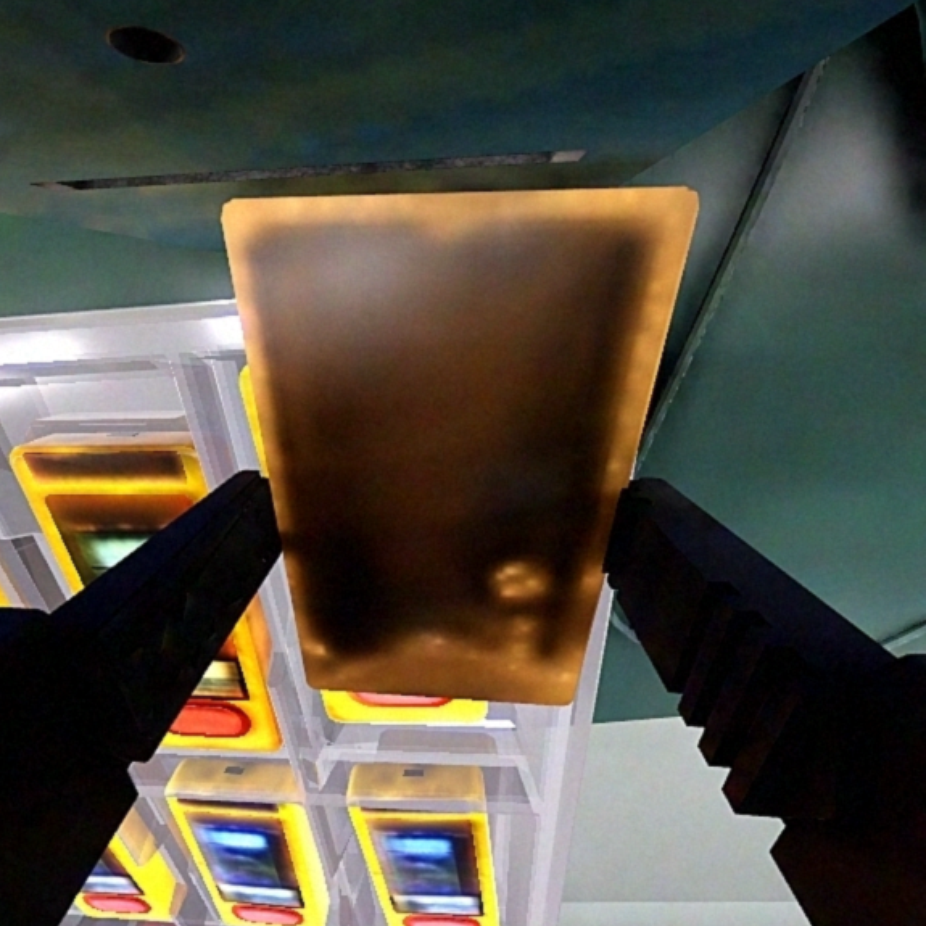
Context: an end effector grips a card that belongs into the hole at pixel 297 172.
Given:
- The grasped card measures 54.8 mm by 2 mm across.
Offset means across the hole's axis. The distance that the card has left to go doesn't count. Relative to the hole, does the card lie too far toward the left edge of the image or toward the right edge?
It lies too far toward the right edge.
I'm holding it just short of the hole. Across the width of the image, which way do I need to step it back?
To the left.
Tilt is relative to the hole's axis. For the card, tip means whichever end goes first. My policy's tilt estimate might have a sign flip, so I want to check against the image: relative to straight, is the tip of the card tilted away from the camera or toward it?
The tip is tilted toward the camera.
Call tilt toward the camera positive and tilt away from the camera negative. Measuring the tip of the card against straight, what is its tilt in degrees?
+2.2°
